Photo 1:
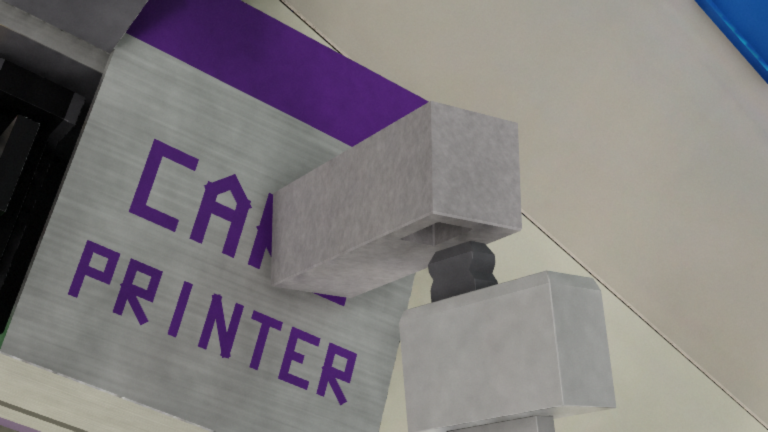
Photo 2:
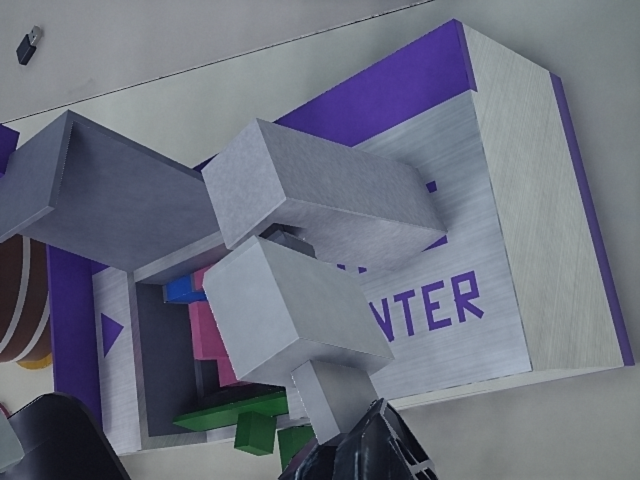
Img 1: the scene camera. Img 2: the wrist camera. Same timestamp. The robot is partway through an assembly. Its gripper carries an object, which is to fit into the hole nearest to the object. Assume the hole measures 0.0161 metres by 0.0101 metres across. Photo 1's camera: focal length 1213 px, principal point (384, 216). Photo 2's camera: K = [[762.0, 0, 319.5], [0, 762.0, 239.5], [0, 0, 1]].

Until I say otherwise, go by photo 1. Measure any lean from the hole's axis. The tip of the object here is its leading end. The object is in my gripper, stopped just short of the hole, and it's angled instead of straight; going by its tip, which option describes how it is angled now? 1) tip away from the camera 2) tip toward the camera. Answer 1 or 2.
2
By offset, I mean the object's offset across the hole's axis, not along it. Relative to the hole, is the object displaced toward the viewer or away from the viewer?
Toward the viewer
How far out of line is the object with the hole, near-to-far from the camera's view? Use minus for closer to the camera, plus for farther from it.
-1.7 mm
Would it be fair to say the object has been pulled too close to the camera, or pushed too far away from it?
pulled
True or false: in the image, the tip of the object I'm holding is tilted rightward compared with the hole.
False
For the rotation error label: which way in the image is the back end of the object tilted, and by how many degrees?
Right, 4.2°
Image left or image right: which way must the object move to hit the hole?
Image left
